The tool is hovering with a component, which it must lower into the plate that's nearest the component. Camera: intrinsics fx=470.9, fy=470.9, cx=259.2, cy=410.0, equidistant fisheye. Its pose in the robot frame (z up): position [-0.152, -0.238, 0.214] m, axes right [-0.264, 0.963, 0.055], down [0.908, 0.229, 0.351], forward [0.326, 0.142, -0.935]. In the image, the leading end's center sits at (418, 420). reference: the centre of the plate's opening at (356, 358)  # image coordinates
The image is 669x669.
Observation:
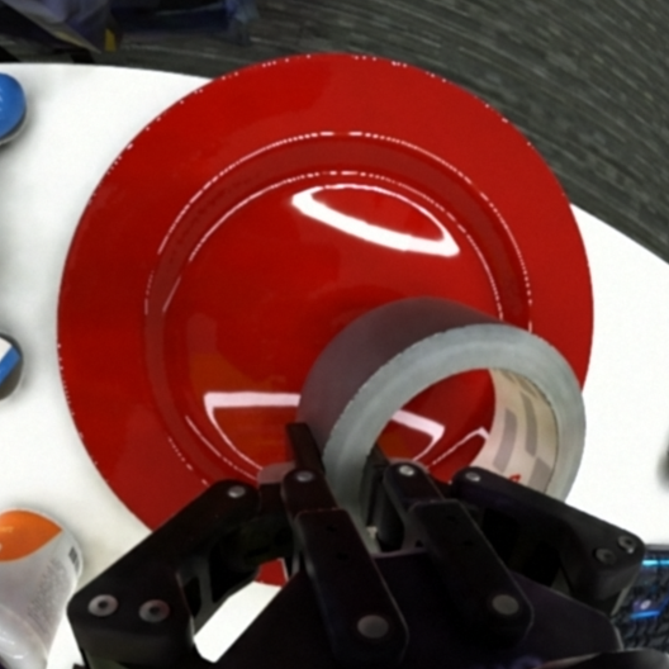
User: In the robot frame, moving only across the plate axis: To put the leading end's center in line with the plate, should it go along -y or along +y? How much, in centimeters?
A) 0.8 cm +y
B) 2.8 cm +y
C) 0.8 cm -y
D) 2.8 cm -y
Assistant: D

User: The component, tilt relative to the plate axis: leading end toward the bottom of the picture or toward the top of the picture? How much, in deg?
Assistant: 1° up

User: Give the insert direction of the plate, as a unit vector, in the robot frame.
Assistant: [0.00, 0.00, -1.00]

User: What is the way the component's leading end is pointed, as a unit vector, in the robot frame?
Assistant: [-0.02, -0.02, -1.00]

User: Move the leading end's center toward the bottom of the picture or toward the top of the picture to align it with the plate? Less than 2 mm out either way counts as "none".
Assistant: up

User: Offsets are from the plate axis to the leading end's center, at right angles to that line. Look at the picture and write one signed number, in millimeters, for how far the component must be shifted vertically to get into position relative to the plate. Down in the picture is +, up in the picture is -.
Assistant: -21 mm

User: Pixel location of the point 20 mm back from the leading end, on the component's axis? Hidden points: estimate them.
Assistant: (437, 440)

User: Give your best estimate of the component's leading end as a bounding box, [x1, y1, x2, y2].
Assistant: [295, 296, 521, 522]

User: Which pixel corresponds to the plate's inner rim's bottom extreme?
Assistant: (335, 584)

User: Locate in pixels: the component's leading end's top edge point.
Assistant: (431, 295)

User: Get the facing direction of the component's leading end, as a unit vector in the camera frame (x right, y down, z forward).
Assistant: [-0.07, -0.37, 0.93]

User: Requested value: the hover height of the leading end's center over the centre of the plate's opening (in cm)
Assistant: 2.1

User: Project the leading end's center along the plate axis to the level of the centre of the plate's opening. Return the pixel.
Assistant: (401, 403)

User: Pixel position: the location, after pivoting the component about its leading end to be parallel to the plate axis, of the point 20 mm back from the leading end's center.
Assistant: (436, 439)
